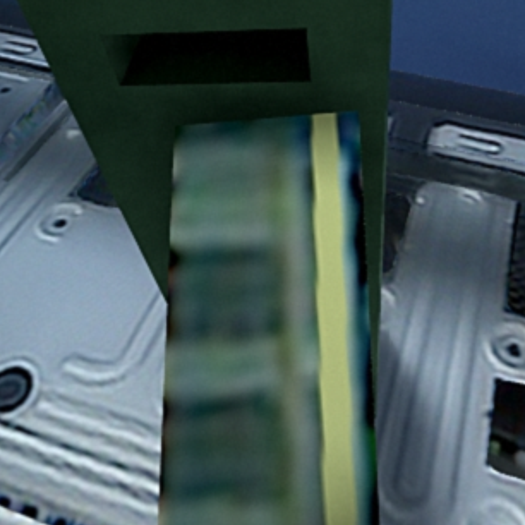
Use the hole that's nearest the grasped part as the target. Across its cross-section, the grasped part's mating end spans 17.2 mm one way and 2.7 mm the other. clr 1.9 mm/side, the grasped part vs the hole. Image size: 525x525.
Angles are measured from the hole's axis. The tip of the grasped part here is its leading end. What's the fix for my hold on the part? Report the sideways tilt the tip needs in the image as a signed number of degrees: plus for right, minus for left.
11°

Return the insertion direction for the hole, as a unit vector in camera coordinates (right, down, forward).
[0.06, -0.75, 0.65]

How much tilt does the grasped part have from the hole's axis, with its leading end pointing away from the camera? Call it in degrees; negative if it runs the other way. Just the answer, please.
-24

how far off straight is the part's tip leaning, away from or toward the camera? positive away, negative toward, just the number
-24°

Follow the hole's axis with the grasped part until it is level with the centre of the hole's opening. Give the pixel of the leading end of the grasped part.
[276, 64]

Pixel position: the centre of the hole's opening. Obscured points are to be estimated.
[207, 58]

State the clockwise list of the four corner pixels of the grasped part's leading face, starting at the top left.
[174, 123], [358, 110], [359, 122], [183, 134]

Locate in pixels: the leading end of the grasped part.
[267, 122]

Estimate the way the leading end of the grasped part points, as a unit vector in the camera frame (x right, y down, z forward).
[-0.03, -0.96, 0.27]

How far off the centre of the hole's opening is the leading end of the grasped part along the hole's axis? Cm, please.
0.90 cm

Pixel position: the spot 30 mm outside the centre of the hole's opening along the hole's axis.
[136, 316]

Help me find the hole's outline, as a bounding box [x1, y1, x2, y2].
[99, 28, 311, 86]

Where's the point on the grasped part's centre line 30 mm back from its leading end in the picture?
[271, 472]

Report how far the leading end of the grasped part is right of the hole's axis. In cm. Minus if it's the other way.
0.70

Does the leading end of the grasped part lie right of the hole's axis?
Yes
